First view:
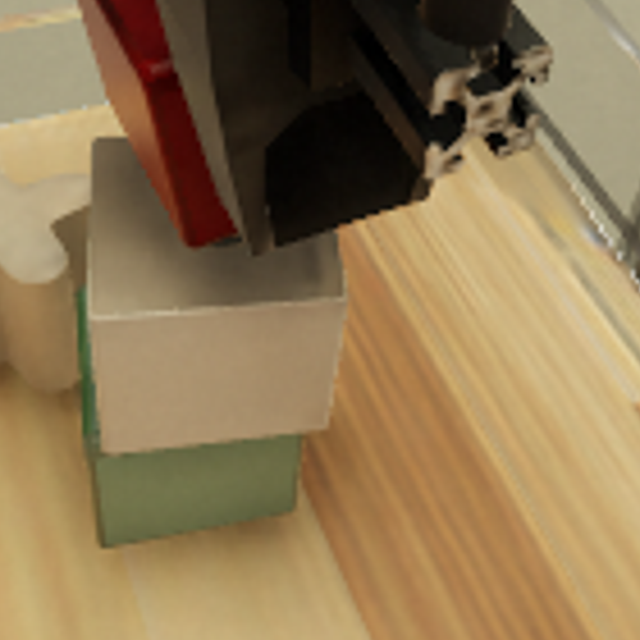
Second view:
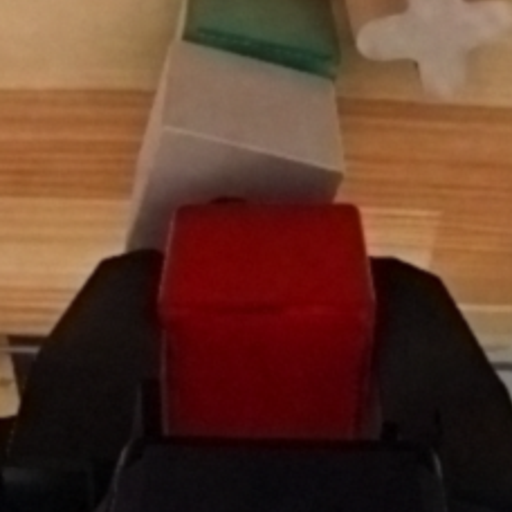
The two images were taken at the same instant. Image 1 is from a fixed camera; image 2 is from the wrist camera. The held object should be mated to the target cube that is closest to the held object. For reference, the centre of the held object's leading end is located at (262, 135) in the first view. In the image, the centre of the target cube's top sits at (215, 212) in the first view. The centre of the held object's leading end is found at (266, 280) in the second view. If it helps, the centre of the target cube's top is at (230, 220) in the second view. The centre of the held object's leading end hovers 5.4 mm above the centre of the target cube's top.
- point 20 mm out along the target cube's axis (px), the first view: (216, 90)
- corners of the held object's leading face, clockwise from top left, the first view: (107, 102), (323, 32), (420, 168), (188, 260)
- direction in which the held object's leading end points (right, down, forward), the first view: [-0.09, 0.65, 0.75]
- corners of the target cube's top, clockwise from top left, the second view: (160, 126), (349, 172), (289, 301), (120, 264)
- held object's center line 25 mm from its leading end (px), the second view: (267, 375)
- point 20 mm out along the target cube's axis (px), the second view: (228, 305)
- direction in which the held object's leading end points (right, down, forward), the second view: [0.08, -0.57, 0.81]
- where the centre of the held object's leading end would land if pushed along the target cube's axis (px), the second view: (266, 258)
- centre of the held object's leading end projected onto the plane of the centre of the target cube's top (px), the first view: (260, 165)
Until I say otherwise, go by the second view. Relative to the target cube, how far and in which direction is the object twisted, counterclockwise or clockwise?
It's twisted 17° counterclockwise.
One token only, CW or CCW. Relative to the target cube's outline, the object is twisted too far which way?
CCW
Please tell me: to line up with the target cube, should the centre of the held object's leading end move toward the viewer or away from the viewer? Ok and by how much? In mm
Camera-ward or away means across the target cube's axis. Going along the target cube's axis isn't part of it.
toward, 8 mm
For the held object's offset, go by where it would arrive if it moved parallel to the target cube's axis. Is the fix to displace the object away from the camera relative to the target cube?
No
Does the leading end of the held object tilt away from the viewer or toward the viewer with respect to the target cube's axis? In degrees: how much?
away, 9°
